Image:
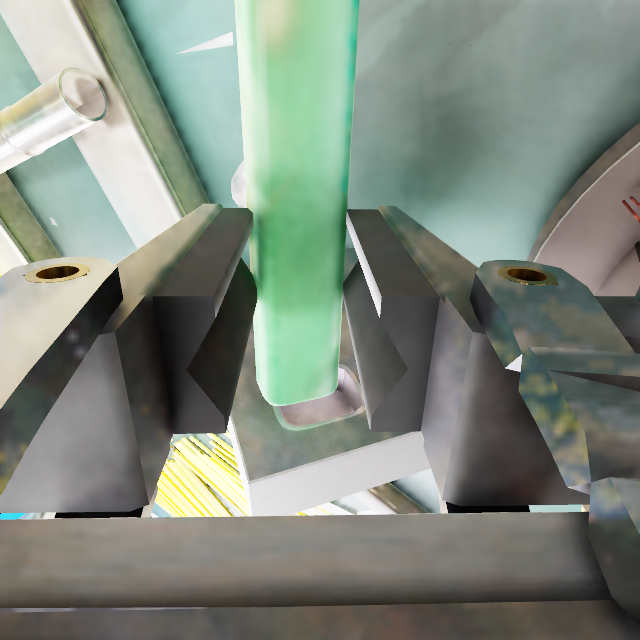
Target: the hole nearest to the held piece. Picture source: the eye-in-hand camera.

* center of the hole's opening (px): (317, 394)
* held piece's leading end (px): (296, 387)
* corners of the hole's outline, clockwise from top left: (268, 381), (342, 363), (368, 408), (287, 431)
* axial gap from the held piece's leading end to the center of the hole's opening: 8 mm
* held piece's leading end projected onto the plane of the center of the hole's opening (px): (296, 404)
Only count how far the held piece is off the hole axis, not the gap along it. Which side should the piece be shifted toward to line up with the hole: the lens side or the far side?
the far side
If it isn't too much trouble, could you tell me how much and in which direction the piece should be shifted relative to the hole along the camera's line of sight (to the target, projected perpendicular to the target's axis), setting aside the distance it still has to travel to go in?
4 mm away from the camera
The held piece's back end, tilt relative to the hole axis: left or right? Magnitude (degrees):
0°
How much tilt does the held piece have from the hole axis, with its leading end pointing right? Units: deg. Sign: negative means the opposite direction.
0
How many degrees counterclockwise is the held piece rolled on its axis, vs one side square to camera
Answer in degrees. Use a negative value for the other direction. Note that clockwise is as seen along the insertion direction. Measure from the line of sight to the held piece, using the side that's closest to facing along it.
18
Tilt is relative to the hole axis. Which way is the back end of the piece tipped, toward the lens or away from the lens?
Away from the lens
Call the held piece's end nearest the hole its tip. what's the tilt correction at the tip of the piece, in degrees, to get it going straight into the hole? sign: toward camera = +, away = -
-10°
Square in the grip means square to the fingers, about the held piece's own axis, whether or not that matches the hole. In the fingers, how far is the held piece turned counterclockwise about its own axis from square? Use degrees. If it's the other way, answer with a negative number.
19
